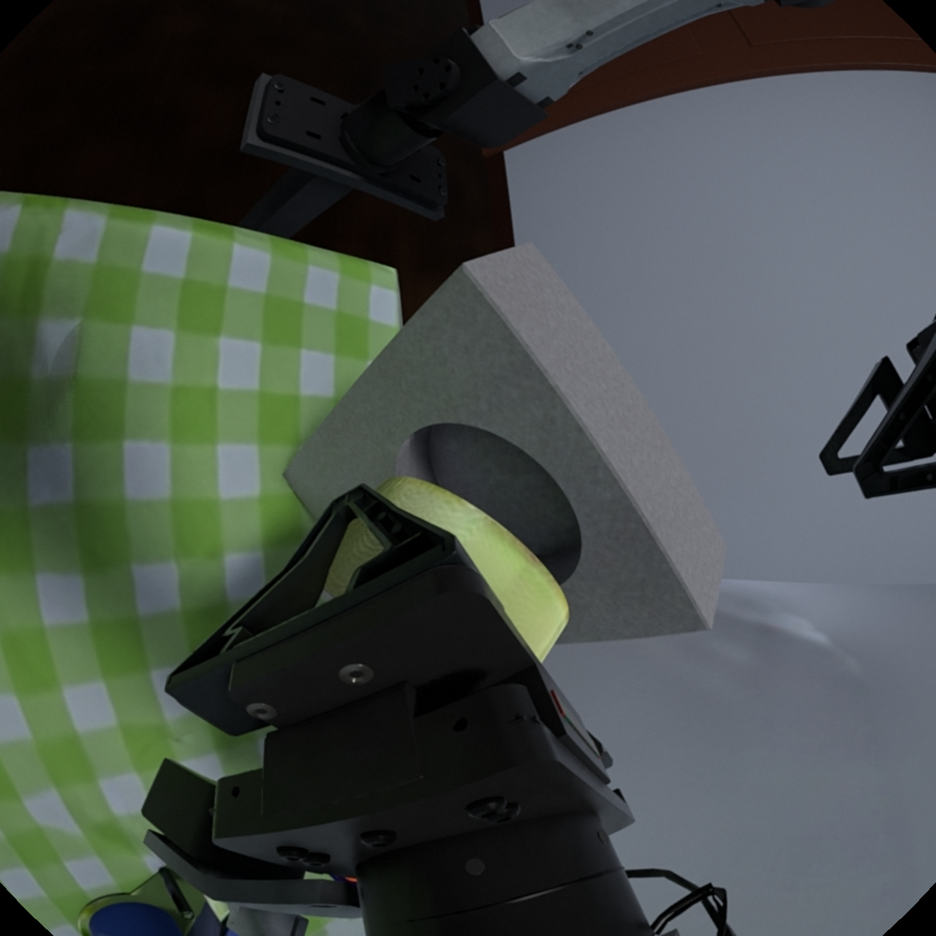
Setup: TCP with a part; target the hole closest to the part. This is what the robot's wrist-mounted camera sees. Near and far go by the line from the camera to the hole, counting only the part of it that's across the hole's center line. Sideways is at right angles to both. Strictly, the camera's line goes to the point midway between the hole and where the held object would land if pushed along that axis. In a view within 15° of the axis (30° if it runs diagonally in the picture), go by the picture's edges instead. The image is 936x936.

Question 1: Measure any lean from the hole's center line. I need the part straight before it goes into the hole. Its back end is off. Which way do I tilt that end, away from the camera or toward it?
Toward the camera.

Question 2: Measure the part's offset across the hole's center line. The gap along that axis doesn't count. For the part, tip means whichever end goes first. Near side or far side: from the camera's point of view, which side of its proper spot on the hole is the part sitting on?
Near side

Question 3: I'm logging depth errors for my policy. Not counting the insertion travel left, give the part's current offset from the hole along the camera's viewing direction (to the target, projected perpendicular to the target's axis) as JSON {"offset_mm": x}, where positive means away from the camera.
{"offset_mm": -4.2}

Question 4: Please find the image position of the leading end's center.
(467, 561)

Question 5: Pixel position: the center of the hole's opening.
(480, 518)

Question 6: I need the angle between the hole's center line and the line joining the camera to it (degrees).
53°

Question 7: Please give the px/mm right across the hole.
2.5

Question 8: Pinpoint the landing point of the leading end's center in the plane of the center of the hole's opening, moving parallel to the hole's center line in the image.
(497, 523)
